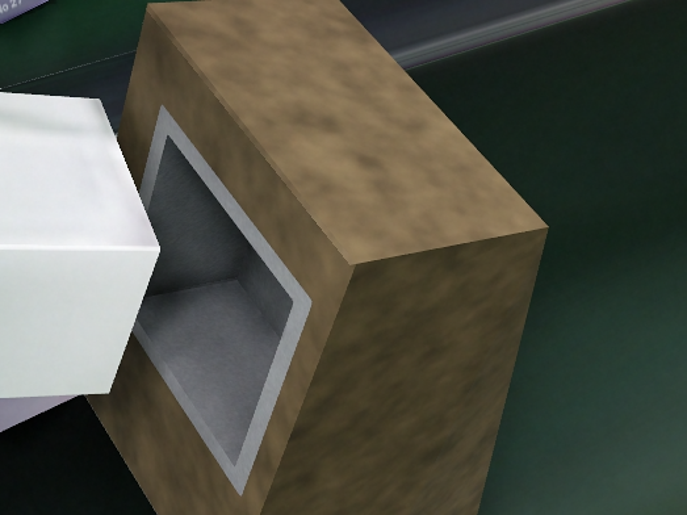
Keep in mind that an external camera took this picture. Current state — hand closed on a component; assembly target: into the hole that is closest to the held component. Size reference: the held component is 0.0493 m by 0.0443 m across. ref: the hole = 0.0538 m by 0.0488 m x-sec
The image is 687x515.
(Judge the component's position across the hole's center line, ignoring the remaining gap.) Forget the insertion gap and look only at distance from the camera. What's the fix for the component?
Move it toward the camera.

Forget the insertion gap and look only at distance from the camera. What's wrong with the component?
Too far from the camera.

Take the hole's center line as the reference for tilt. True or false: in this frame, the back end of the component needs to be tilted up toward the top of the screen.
False

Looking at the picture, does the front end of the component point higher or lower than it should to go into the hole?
lower

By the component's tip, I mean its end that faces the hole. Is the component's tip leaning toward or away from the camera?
It's leaning toward the camera.

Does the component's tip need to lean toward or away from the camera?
It needs to lean away from the camera.

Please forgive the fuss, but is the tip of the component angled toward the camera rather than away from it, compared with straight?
Yes

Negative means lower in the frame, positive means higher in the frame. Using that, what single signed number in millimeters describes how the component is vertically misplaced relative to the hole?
+15.6 mm

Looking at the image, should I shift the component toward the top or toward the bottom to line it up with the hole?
Shift it toward the bottom of the image.

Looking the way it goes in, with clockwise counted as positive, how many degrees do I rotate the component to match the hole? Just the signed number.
-2

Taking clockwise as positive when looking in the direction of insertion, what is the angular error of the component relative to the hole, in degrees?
2°

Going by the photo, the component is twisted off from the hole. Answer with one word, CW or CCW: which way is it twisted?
CW
